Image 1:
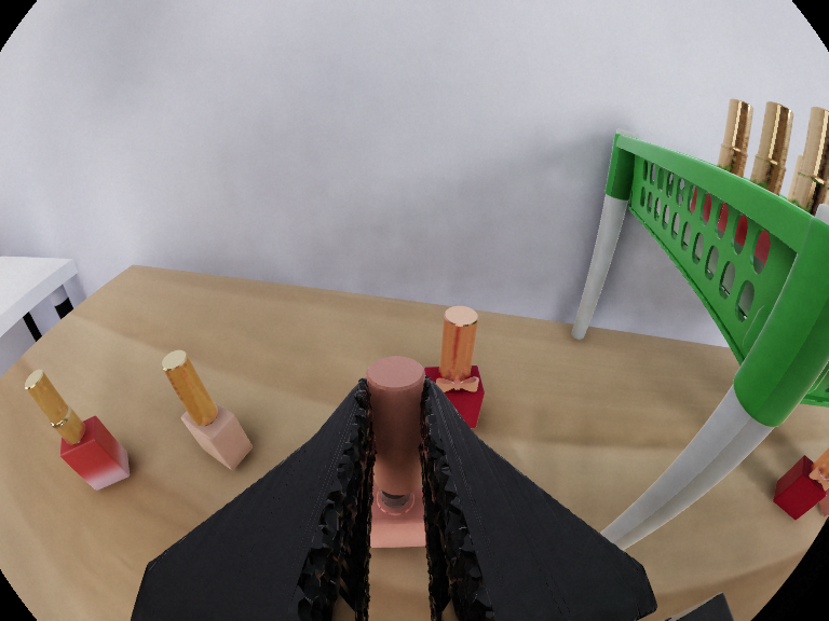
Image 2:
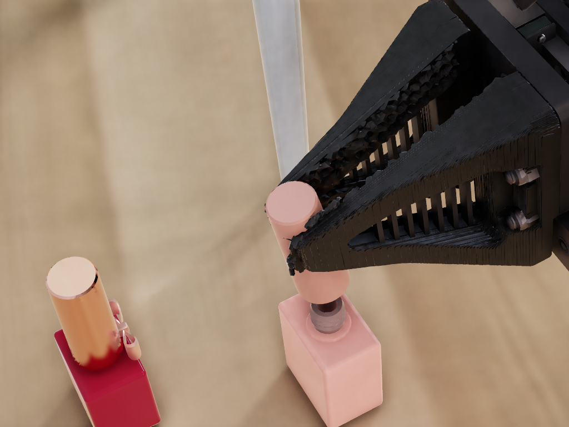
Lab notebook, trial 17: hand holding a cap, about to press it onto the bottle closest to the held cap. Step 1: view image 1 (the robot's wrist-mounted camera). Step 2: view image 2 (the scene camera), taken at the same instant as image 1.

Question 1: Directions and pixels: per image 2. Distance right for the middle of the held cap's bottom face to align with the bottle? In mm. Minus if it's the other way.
0.6

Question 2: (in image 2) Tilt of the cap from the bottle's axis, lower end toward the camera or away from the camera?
away

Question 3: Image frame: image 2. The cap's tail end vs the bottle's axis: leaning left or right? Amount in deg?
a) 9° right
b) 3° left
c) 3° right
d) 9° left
d
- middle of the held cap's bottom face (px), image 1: (399, 474)
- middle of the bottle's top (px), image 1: (394, 487)
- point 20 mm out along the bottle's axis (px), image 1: (392, 460)
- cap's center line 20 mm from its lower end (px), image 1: (397, 435)
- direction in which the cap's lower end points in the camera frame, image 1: [0.00, 0.91, 0.42]
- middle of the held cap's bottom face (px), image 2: (322, 279)
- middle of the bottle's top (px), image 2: (326, 303)
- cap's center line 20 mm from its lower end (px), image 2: (308, 246)
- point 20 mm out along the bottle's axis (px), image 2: (323, 266)
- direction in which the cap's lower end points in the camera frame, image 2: [0.23, 0.55, 0.80]
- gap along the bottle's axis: 10.4 mm
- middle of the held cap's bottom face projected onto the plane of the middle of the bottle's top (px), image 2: (324, 299)
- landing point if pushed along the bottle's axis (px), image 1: (400, 487)

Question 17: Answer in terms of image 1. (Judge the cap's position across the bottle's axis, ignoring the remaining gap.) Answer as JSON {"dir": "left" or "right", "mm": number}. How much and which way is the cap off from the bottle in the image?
{"dir": "right", "mm": 2.0}
